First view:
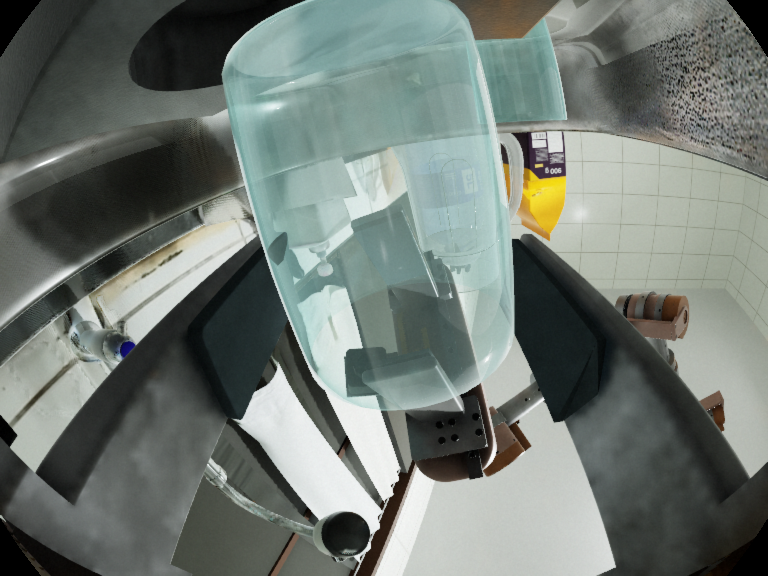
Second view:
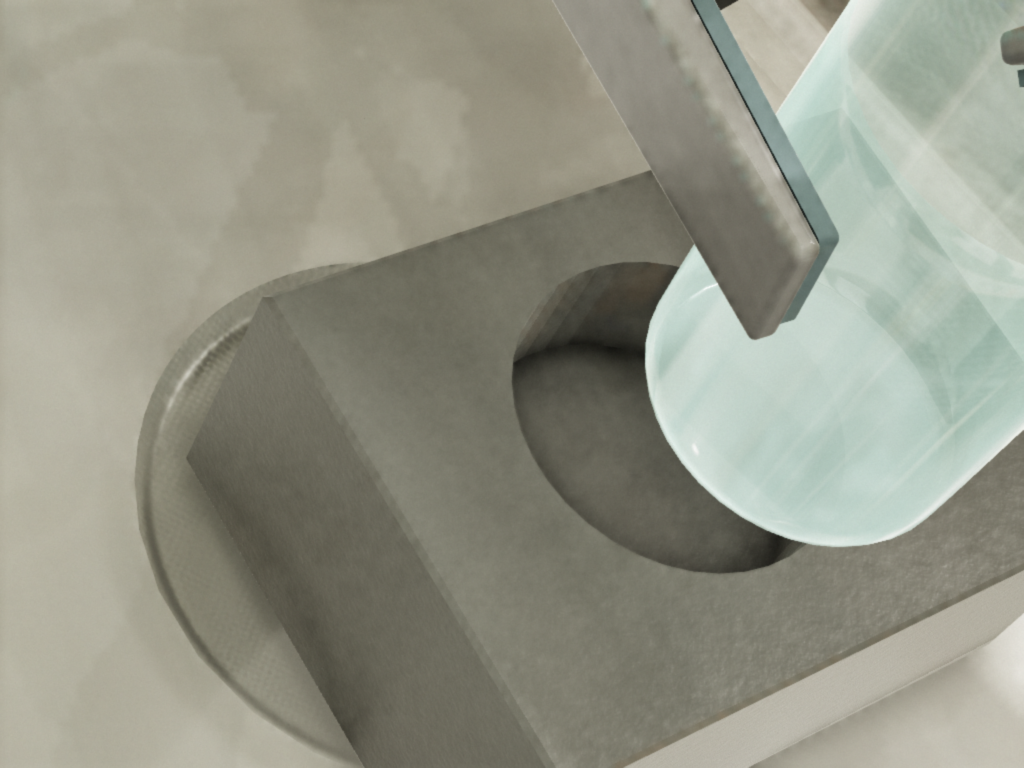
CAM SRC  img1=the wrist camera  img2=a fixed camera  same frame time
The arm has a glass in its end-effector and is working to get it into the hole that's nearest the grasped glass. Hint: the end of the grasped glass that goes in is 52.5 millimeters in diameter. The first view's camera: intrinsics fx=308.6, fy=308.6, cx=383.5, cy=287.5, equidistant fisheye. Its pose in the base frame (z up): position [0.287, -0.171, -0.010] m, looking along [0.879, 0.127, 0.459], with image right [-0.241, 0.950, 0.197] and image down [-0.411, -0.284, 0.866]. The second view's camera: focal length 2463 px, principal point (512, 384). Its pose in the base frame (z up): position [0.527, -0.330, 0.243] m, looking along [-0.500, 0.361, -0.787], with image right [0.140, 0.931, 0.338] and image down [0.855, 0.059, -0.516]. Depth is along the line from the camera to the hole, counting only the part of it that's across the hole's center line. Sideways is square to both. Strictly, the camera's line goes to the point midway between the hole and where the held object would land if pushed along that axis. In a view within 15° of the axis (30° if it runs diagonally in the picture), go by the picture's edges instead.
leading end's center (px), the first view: (343, 40)
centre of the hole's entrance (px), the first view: (259, 41)
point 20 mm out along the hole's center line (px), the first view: (278, 126)
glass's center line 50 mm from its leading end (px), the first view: (392, 256)
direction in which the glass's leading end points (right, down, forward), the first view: [-0.21, -0.87, -0.45]
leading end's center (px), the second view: (796, 404)
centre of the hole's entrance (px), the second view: (681, 412)
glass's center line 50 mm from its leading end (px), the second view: (957, 207)
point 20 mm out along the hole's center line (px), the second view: (737, 340)
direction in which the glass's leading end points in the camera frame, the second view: [-0.34, 0.53, 0.78]
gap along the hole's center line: 4.3 mm
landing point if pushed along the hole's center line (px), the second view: (783, 419)
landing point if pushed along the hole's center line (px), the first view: (339, 23)
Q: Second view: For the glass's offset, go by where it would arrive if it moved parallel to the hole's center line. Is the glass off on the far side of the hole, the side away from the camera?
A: Yes
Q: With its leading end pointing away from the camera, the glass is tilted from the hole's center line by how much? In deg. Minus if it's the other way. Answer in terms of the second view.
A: -0.9
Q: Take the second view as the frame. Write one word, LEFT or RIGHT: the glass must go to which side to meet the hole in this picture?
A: LEFT
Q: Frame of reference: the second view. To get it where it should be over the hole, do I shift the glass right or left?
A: left
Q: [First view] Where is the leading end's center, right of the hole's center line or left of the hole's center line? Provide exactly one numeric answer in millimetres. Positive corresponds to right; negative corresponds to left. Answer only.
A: +16.8
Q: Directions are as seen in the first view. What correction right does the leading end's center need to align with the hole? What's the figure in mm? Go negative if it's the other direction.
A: -16.8
